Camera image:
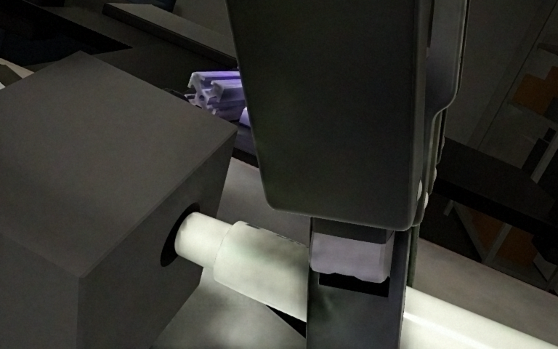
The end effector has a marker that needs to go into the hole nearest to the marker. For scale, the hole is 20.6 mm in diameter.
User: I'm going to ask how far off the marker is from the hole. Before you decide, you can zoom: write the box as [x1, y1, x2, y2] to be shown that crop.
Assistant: [130, 159, 320, 349]
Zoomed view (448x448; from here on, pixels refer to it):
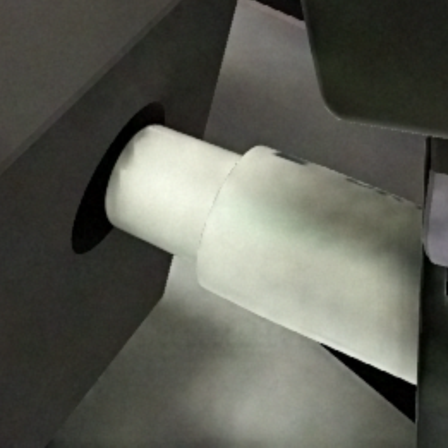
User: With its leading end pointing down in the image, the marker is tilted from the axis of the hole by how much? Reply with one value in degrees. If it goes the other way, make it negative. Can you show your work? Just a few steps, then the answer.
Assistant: Leading end at [131, 172]
30 mm back along its center line: [356, 267]
If it were straight, that would be at [351, 289]
The difference has a component of 21.6 px up in the image
At about 8.77 px/mm, that's 21.6 / 8.77 = 2.5 mm
Its rear end leans asin(2.5 / 30) = 5° that way, so its leading end points down in the image
Answer: 5
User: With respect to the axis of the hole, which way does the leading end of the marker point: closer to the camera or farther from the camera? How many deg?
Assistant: 7° farther
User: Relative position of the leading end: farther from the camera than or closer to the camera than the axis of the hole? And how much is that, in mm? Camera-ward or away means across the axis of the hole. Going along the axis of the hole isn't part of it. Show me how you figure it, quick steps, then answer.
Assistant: Leading end at [131, 172], hole at [119, 177]
Gap along the axis ≈ 1.3 mm
Pushed straight in, it lands at [122, 168]
Its miss has a component of 2.2 px closer to the camera
Scale that way ≈ 2.32 px/mm
Offset = 2.2 / 2.32 = 0.9 mm
Answer: 0.9 mm closer
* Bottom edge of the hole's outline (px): [77, 254]
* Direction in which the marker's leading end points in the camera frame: [-0.90, -0.33, 0.28]
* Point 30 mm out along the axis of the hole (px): [337, 293]
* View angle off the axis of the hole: 74°
